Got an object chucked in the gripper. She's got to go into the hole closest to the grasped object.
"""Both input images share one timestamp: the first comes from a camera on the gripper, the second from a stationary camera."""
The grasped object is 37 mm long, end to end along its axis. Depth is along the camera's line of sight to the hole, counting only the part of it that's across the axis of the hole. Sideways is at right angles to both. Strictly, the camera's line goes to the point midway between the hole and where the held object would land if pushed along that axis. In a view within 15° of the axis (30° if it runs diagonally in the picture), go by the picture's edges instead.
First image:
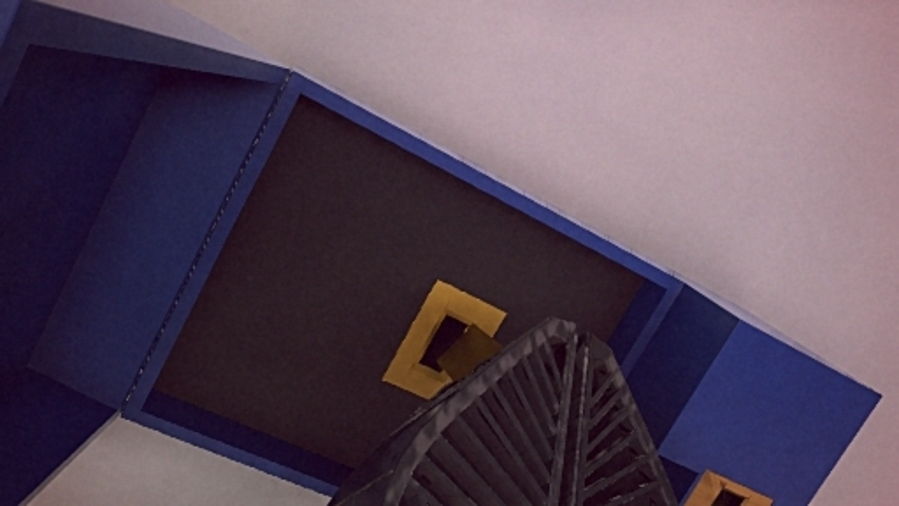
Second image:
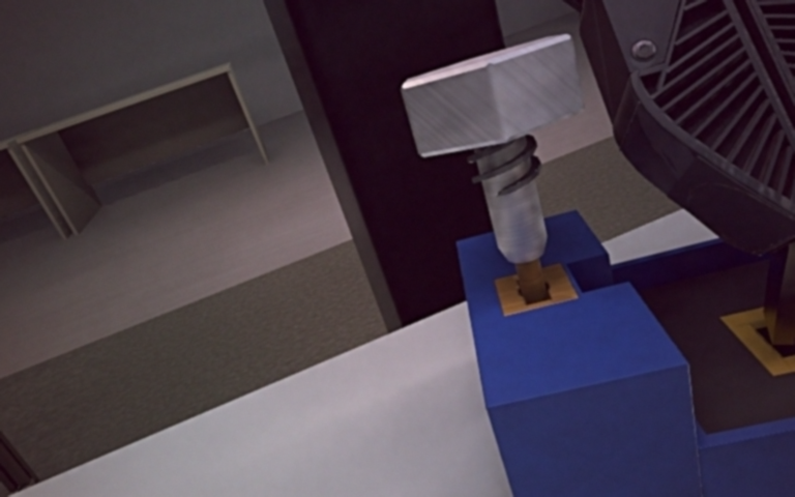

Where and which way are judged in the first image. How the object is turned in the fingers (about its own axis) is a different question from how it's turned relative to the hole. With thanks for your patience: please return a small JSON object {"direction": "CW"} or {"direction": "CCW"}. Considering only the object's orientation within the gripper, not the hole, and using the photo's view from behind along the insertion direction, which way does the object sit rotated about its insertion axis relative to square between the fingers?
{"direction": "CW"}

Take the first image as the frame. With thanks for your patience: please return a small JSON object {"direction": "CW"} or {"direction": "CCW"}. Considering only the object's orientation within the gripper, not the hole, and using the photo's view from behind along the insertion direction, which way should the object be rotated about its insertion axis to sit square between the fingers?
{"direction": "CCW"}

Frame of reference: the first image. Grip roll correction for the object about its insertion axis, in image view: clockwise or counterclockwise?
counterclockwise

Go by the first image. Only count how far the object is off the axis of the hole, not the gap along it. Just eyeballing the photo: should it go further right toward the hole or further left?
It should go further left.

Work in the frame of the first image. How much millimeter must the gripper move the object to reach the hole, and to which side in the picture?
3.2 mm to the left

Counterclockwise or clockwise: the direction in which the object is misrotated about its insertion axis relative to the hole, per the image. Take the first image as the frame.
clockwise

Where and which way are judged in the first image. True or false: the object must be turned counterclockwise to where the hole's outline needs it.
True

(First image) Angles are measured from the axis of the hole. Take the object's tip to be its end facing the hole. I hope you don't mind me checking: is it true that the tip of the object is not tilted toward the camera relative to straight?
Yes

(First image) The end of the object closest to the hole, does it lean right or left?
It leans left.

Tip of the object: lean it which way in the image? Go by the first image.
Right

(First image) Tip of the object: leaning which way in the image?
Left
